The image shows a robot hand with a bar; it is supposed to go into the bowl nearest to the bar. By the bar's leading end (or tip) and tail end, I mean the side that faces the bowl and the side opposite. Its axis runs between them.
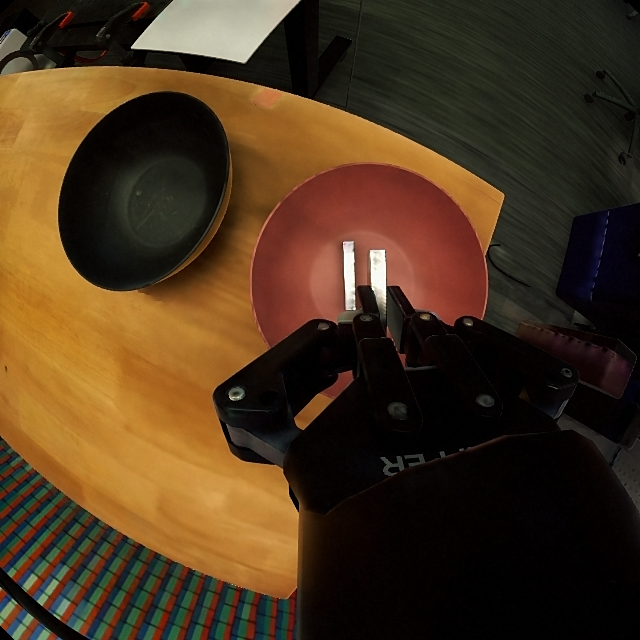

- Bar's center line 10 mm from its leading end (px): [378, 301]
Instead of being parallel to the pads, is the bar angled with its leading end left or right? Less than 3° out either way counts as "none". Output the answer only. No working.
none
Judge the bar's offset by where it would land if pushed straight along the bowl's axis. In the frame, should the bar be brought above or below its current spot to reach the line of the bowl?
Above
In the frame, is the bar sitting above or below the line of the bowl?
Below
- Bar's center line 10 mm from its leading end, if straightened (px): [378, 301]
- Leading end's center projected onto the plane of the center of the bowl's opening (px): [368, 298]
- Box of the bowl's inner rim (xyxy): [252, 164, 486, 401]
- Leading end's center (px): [375, 300]
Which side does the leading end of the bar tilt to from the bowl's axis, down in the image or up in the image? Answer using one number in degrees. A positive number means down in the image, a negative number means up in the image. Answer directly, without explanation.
0
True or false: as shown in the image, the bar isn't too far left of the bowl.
False
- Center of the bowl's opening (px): [377, 283]
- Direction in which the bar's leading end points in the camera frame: [0.01, -0.11, 0.99]
